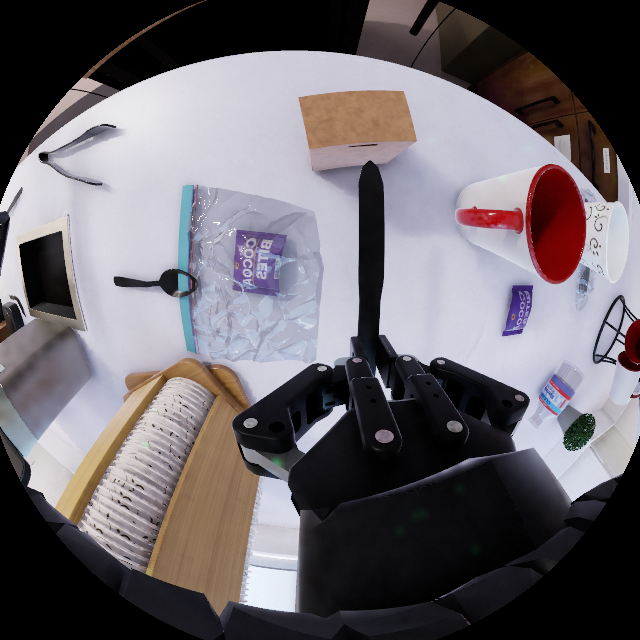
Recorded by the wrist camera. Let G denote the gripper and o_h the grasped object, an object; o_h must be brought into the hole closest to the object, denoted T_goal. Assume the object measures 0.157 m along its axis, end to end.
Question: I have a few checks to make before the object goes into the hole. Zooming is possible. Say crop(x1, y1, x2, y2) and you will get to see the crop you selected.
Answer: crop(290, 100, 440, 250)
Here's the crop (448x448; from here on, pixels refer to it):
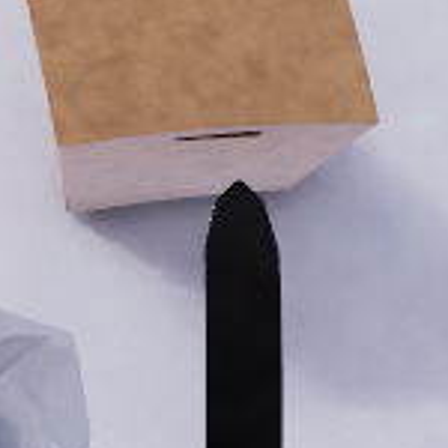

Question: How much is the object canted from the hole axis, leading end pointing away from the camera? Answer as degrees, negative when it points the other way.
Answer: 6

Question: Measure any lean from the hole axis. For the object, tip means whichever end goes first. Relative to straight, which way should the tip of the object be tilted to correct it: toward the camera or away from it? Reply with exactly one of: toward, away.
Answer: toward

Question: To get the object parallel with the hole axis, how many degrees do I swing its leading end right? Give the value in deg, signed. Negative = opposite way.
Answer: -8

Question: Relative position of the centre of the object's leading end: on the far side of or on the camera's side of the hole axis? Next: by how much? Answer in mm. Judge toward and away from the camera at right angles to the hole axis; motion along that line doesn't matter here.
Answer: Can't tell exactly from this view: probably between 5.0 mm to the camera's side and 6.0 mm to the far side. I'd look again from closer, or from another side.

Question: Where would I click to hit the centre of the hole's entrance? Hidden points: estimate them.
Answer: [216, 136]

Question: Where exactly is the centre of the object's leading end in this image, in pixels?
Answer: [239, 180]

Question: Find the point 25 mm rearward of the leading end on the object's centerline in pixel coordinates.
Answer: [242, 291]

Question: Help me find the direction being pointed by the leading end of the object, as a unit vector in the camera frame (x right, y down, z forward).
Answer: [-0.02, -0.93, -0.36]

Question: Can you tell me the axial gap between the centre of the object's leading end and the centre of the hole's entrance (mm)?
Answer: 11.2

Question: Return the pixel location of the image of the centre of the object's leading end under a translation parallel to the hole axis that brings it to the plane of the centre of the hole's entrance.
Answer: [229, 132]
